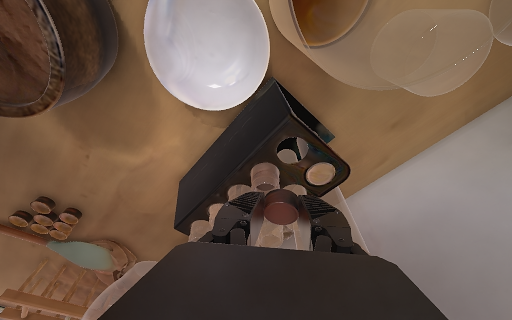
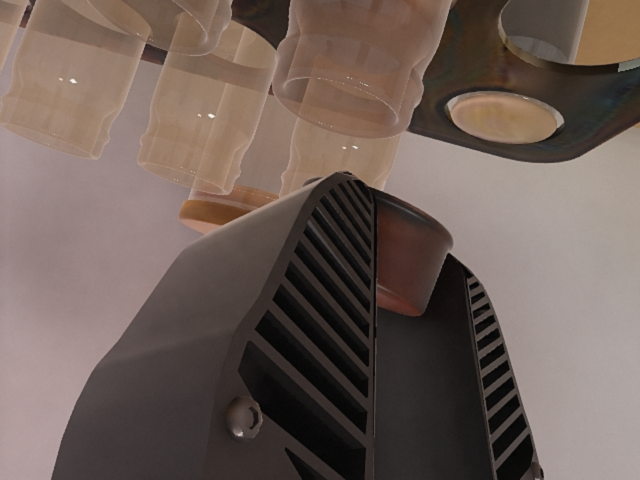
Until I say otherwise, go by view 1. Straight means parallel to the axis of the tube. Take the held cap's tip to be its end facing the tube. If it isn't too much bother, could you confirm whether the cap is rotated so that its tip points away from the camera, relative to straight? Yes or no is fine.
No
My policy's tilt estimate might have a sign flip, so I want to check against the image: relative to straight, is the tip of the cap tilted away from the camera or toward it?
The tip is tilted toward the camera.
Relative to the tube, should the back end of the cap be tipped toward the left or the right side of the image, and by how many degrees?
Toward the right side, 8 degrees
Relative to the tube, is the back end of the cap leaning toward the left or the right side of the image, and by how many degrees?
Toward the left side, 8 degrees
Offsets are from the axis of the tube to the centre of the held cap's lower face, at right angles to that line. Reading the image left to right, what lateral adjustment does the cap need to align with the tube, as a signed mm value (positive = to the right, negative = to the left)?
-14.0 mm
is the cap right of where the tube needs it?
yes
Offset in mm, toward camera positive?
2.6 mm
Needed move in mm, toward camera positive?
-2.6 mm
